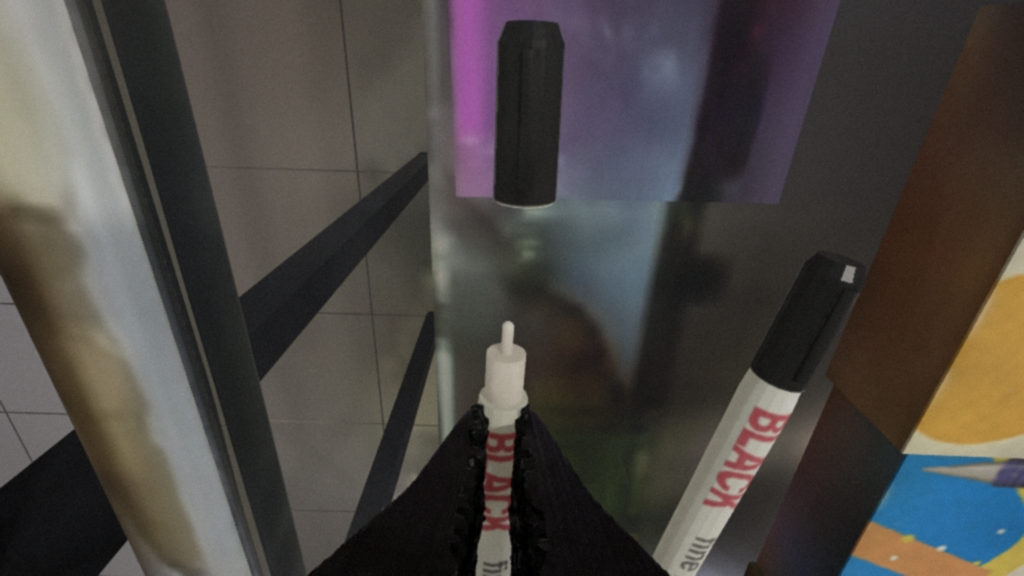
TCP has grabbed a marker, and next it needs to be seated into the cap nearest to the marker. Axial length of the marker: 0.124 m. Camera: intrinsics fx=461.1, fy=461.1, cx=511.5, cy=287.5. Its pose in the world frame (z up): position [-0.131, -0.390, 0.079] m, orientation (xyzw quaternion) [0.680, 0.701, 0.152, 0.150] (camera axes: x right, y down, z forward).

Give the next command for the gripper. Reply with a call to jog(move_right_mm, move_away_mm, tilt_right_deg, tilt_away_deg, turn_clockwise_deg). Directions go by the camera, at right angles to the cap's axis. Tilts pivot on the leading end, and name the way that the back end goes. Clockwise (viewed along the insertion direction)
jog(2.0, 1.8, 2, 2, 0)

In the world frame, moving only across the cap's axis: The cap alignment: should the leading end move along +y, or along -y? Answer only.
+y

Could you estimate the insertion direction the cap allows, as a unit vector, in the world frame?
[-1.00, 0.00, 0.01]

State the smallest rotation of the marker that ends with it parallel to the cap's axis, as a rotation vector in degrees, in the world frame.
[0, 2, 2]

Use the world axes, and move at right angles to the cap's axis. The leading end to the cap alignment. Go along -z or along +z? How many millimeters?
-z, 1.8 mm

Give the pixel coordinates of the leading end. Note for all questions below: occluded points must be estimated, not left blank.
(508, 321)

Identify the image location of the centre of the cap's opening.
(524, 200)

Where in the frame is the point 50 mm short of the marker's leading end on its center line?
(495, 519)

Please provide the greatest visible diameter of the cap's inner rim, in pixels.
53 px

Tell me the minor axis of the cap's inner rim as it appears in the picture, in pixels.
13 px

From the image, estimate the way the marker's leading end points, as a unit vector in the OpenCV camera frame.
[0.06, -0.92, -0.39]

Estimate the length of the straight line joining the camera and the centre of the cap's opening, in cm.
7.8 cm

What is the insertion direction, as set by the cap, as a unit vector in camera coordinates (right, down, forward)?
[0.03, -0.91, -0.42]

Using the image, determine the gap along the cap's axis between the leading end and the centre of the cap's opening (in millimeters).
21.9 mm

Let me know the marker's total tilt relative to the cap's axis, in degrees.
3°
